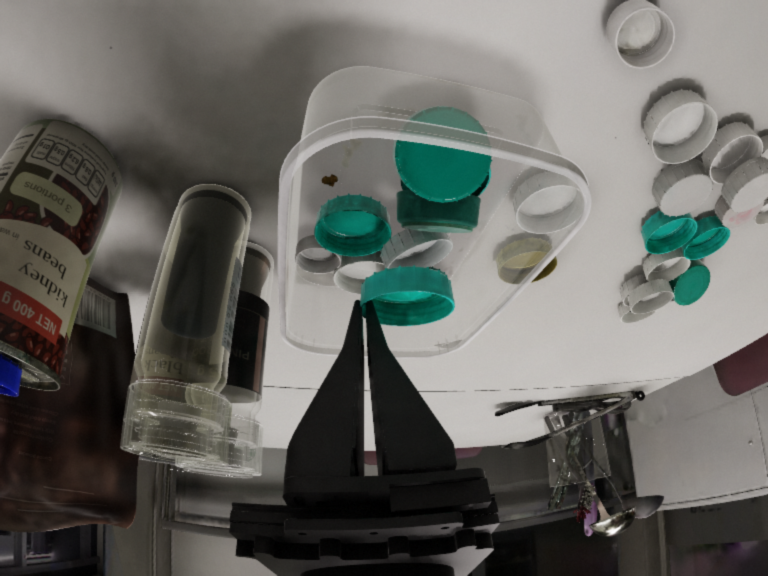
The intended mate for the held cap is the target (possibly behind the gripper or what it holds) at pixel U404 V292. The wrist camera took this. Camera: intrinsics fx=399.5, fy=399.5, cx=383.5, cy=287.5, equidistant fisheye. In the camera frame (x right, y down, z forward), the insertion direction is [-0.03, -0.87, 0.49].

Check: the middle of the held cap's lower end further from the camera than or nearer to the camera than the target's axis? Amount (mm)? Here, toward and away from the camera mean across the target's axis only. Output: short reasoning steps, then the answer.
Leading end at (406, 285), target at (404, 292)
Gap along the axis ≈ 5.2 mm
Pushed straight in, it lands at (405, 275)
Its miss has a component of 17.4 px nearer to the camera
Scale that way ≈ 1.08 px/mm
Offset = 17.4 / 1.08 = 16.1 mm
So: nearer, 16.1 mm

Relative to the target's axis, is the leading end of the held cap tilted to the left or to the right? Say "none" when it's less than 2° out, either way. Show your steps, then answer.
Leading end at (406, 285)
10 mm back along its center line: (407, 306)
If it were straight, that would be at (407, 305)
The difference has a component of 0.5 px to the left
At about 2.34 px/mm, that's 0.5 / 2.34 = 0.2 mm
Its rear end leans asin(0.2 / 10) = 1° that way, so its leading end points to the right
So: none

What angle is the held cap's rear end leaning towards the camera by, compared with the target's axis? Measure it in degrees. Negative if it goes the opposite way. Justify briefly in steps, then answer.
If it were straight, the held cap would be seen about 60° from end-on
It's seen about 65° from end-on
Its rear end leans 65 - 60 = 5° further from the camera, so its leading end points nearer to the camera
So: -5

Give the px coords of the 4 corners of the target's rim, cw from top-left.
(289, 125), (613, 186), (449, 358), (286, 351)

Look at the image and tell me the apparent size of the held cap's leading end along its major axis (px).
89 px

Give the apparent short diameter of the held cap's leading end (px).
37 px

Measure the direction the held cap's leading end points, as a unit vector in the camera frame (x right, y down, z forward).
[-0.02, -0.91, 0.41]

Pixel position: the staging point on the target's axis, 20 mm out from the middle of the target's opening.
(407, 330)
